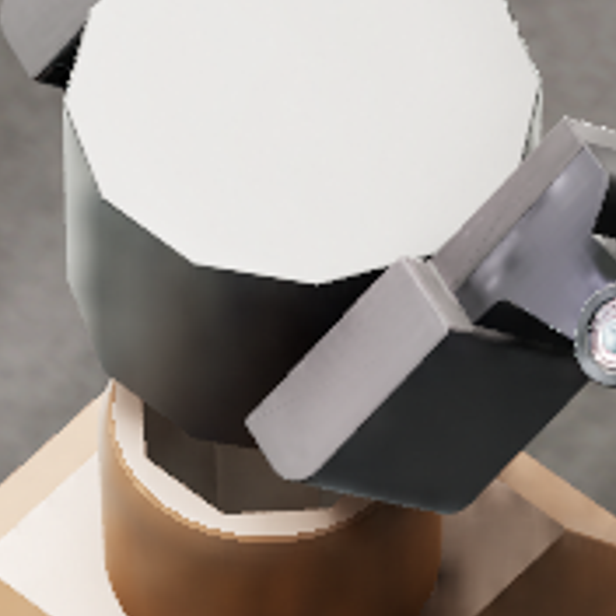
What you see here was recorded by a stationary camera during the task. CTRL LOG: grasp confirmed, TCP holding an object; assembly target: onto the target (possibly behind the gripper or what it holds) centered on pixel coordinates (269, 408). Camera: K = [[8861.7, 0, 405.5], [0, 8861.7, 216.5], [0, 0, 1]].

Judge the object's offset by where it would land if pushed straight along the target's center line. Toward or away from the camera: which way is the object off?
Away from the camera

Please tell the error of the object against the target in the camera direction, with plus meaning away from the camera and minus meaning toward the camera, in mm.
+9.8 mm

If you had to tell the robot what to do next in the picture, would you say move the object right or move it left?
I'd say move it left.

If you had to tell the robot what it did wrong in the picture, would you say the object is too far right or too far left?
I'd say it's too far right.

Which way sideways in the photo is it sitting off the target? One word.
right
